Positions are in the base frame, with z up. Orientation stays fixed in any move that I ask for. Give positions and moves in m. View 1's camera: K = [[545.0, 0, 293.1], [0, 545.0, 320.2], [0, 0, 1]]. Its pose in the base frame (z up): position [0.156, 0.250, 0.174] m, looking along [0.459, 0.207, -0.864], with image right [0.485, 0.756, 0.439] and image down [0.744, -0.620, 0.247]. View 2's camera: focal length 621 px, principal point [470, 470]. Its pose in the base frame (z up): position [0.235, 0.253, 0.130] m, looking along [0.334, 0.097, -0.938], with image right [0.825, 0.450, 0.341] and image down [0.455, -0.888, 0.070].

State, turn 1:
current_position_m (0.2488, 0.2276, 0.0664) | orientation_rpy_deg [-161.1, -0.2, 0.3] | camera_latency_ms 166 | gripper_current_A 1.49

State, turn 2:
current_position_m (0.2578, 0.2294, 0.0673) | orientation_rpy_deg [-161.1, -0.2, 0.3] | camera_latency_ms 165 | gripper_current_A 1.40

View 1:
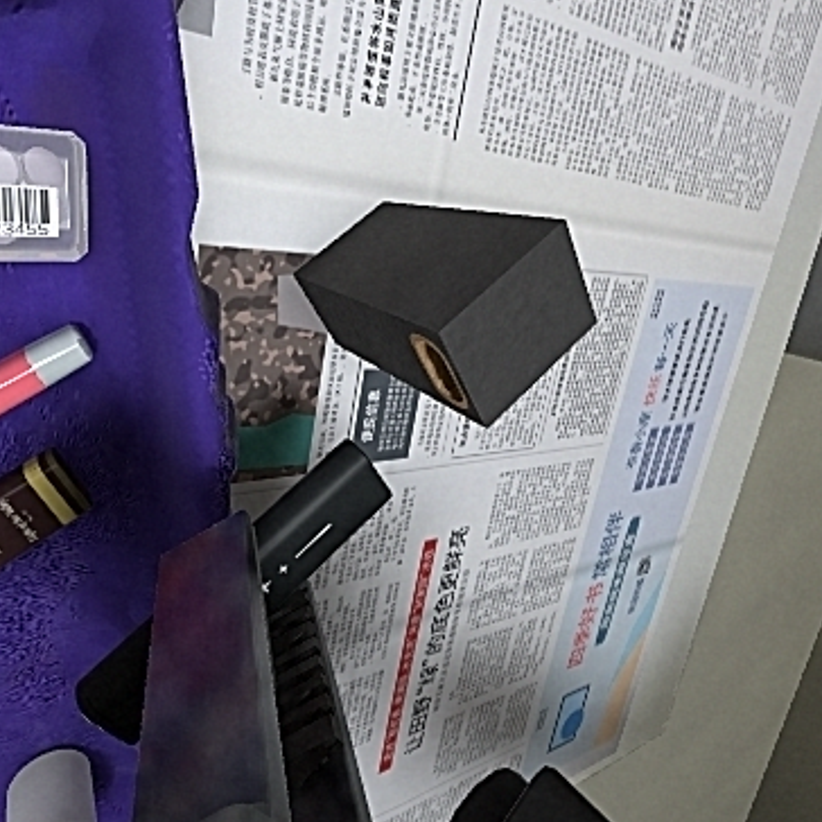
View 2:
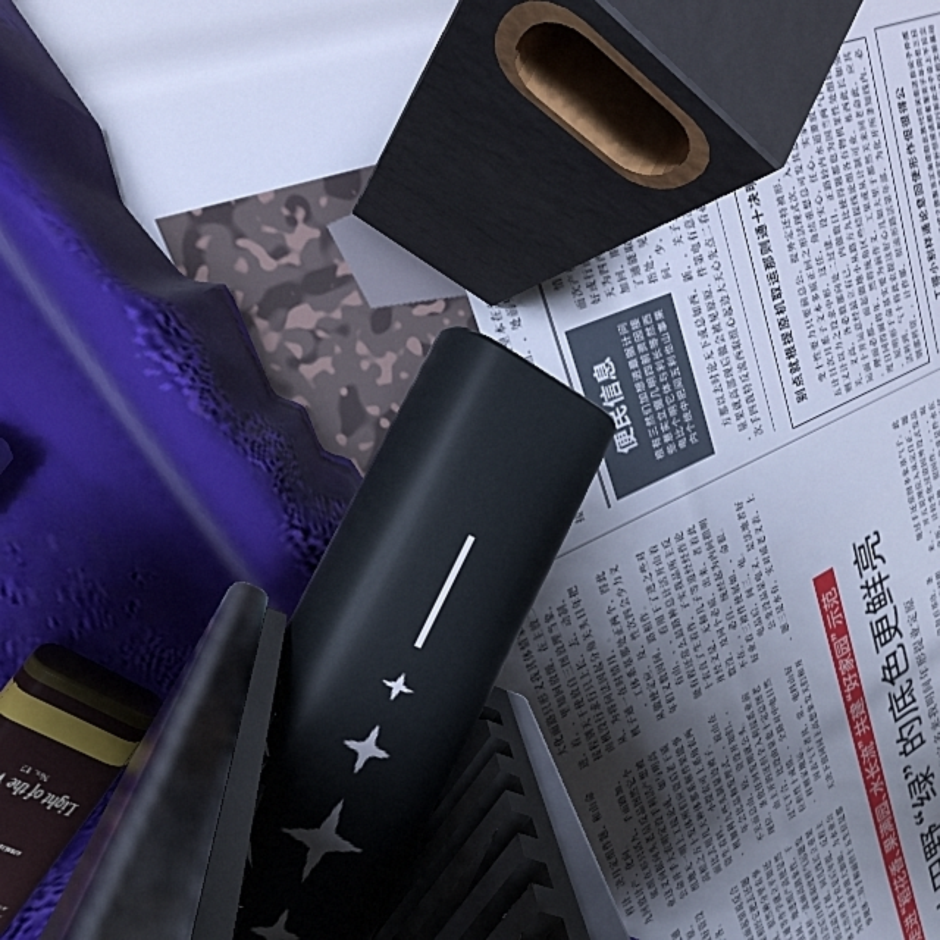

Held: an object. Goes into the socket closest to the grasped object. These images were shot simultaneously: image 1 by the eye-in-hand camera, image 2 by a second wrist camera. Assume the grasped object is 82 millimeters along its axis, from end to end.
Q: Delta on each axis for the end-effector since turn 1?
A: (0.0090, 0.0018, 0.0009)
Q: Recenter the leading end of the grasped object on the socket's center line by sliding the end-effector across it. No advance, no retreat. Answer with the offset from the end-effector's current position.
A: (-0.0060, 0.0000, -0.0021)
